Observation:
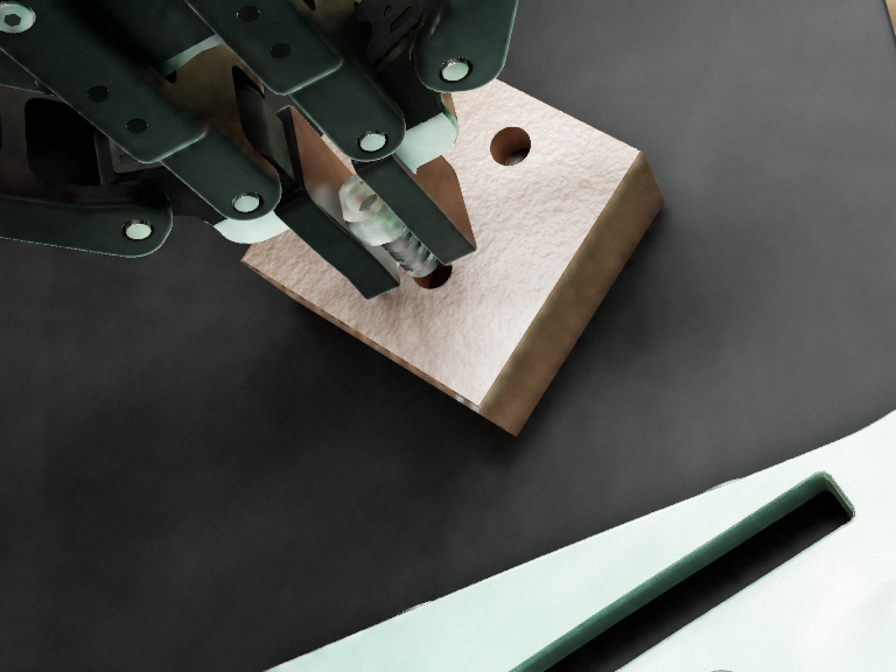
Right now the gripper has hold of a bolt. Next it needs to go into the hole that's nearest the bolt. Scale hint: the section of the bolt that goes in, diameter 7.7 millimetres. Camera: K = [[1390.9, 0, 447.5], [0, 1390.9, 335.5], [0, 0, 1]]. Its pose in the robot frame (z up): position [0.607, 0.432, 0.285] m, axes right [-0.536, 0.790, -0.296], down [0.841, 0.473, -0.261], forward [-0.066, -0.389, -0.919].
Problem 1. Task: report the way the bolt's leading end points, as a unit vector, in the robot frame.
[0.08, 0.23, -0.97]
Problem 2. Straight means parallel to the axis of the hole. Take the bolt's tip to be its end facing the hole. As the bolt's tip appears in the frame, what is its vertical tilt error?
Tip tilted down
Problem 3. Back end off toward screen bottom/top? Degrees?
Toward screen top, 11°
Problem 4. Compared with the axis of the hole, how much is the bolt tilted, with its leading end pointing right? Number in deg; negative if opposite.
8
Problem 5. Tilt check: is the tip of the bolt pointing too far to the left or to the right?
right
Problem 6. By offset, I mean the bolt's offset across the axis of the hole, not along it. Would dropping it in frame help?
No
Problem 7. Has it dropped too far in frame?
Yes
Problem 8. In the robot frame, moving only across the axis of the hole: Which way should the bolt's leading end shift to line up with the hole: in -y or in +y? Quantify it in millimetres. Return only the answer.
-y, 2.5 mm
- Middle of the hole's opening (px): (431,268)
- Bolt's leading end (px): (422,259)
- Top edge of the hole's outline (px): (432,248)
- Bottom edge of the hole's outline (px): (431,289)
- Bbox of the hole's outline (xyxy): [411, 248, 452, 289]
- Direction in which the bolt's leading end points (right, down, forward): [0.43, 0.42, 0.80]
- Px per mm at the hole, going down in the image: 4.7
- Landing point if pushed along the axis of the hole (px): (439,276)
